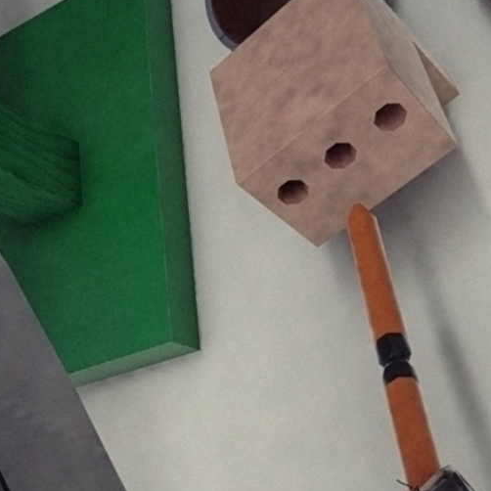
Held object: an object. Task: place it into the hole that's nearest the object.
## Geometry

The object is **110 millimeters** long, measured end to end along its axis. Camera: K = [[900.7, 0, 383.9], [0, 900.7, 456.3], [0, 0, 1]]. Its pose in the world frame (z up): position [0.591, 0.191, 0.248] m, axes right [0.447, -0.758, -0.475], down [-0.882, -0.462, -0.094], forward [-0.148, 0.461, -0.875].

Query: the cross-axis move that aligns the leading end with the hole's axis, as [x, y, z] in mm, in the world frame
[-0.1, 0.0, -0.2]

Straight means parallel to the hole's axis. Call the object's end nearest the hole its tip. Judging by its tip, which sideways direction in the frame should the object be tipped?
Left

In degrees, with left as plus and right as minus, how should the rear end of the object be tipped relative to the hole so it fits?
-3°

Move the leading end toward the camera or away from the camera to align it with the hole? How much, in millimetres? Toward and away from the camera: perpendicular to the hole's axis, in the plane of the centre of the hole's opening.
Away, 0.3 mm

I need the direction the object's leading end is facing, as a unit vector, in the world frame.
[0.50, 0.76, -0.41]

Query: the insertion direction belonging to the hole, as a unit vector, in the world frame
[0.55, 0.80, -0.24]

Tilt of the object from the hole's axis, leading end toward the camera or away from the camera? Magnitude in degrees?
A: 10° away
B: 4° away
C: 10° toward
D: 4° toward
A

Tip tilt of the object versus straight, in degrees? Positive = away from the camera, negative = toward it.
+10°

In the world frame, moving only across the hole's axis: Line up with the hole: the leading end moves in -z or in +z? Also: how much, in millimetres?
-z, 0.2 mm
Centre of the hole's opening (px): (340, 155)
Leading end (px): (357, 207)
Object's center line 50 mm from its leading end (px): (392, 349)
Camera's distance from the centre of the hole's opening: 23.6 cm
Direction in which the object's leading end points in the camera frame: [-0.16, -0.75, 0.64]
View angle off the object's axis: 35°
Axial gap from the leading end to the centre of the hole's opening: 18.8 mm
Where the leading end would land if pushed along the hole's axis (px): (340, 155)
